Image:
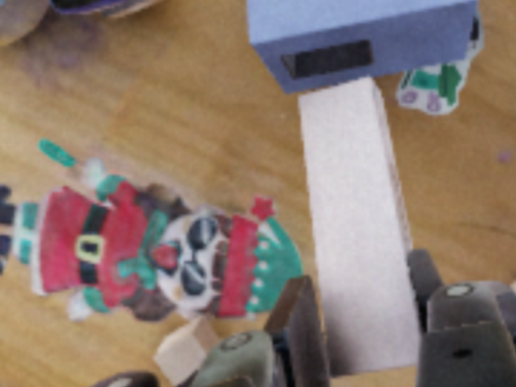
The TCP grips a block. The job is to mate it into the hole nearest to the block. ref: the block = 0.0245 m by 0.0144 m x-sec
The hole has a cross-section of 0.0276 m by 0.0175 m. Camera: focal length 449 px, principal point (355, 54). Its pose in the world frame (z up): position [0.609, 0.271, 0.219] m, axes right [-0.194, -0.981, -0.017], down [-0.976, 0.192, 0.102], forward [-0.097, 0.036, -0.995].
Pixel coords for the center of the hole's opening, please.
(329, 60)
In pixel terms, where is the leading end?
(340, 93)
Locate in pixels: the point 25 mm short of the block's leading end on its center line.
(352, 168)
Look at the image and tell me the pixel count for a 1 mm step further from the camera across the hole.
1.3
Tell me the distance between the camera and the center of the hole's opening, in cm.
15.3 cm
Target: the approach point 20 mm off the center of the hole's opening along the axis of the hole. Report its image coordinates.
(337, 115)
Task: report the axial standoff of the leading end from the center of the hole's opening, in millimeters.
12 mm
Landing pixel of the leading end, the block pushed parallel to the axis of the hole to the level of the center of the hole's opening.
(335, 61)
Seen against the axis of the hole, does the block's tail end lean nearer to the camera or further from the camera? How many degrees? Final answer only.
0 degrees
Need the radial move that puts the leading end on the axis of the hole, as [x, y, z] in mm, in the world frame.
[0.8, 1.9, 1.2]
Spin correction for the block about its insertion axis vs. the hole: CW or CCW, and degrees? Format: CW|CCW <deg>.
CW 10
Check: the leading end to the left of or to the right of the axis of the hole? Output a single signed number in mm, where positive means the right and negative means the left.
2
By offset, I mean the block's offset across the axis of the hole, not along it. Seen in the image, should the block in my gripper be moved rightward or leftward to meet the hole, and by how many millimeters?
Leftward, 2 mm
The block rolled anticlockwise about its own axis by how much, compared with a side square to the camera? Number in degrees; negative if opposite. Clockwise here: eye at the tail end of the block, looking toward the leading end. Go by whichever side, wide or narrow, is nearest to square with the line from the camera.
15
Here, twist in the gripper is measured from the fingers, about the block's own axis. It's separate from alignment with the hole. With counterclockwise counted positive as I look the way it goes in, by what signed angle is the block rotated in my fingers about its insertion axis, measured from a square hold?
11°
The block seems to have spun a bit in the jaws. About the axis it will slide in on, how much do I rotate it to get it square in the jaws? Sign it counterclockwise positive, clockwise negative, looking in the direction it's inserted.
-11°
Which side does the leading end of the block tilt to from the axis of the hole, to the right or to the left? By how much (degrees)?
0 degrees
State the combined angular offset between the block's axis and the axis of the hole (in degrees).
1 degree
